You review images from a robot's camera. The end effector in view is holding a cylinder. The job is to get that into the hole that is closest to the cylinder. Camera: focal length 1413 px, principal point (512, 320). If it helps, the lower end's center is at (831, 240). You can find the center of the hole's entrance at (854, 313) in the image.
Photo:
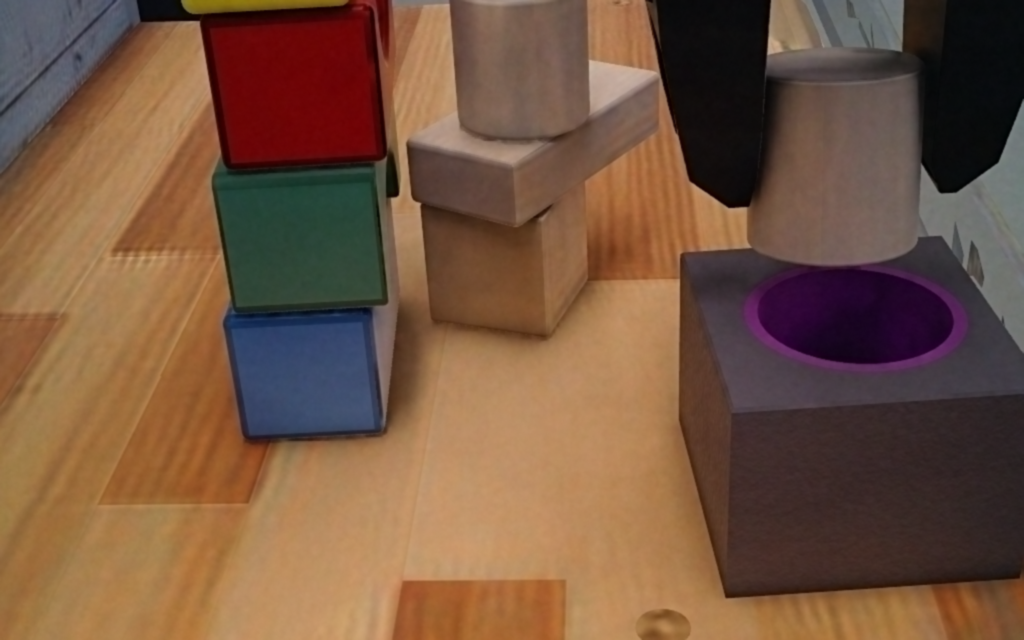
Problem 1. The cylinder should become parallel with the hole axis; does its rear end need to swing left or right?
right
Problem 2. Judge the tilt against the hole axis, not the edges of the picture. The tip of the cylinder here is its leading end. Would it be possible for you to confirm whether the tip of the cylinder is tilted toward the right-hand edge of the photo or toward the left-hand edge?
It is tilted toward the right-hand edge.
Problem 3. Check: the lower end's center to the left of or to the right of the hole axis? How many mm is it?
4.7 mm left
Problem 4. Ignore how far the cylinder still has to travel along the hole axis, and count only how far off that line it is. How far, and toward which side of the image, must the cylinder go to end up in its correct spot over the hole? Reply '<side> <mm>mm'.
right 4.7mm
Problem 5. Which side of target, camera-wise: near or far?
Far.
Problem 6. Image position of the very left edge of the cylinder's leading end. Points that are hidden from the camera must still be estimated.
(747, 238)
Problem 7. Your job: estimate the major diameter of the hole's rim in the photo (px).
197
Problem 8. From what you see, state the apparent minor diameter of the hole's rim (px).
94
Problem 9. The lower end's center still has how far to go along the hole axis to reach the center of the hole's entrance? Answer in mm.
10.8 mm
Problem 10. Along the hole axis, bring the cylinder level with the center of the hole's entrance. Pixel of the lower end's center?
(827, 295)
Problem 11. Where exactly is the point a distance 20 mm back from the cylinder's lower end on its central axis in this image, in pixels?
(833, 125)
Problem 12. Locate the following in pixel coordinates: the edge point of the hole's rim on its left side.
(757, 307)
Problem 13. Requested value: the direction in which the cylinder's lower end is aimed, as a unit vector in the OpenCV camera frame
[0.06, 0.93, 0.36]
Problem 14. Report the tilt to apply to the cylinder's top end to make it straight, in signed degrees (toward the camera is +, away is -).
+8°
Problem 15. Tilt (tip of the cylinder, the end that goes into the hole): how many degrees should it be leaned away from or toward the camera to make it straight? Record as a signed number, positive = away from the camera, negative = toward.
8°
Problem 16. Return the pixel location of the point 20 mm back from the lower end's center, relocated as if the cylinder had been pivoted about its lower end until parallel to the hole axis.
(838, 130)
